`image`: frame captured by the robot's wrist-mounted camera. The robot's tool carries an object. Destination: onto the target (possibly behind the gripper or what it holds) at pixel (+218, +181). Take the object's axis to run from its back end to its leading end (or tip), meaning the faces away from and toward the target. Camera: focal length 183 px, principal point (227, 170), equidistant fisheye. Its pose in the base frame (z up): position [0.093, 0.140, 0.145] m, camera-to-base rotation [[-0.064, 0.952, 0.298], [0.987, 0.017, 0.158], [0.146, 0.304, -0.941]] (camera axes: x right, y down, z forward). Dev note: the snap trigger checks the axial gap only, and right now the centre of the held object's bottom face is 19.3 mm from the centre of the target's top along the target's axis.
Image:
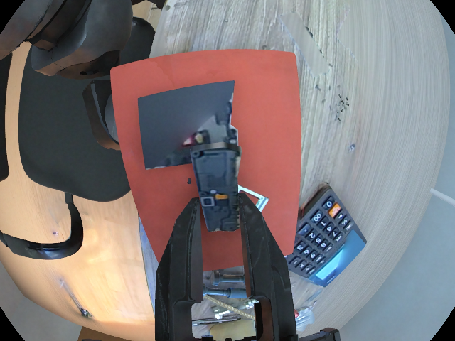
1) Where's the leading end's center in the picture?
(220, 196)

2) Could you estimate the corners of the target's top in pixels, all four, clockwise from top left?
(109, 68), (295, 50), (293, 253), (163, 275)

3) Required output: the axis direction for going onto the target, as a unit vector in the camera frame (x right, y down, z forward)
[-0.15, -0.30, 0.94]

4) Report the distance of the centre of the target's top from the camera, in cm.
11.4 cm

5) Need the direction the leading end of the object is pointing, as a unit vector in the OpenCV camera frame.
[-0.06, -0.67, 0.74]

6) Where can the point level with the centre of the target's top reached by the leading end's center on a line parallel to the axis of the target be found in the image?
(217, 182)

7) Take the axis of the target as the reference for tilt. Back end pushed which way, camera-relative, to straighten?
Toward the camera.

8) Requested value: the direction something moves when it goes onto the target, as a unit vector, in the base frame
[0.00, 0.00, -1.00]

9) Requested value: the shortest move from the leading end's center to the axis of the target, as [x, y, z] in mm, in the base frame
[-0.8, 0.6, 0.0]

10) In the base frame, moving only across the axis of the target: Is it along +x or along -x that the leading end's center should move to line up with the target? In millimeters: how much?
0.8 mm -x

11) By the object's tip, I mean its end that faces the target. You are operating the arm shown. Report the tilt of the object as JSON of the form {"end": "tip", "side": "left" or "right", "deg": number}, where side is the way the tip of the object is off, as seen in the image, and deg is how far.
{"end": "tip", "side": "right", "deg": 9}

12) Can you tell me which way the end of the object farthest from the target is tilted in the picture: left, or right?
Left
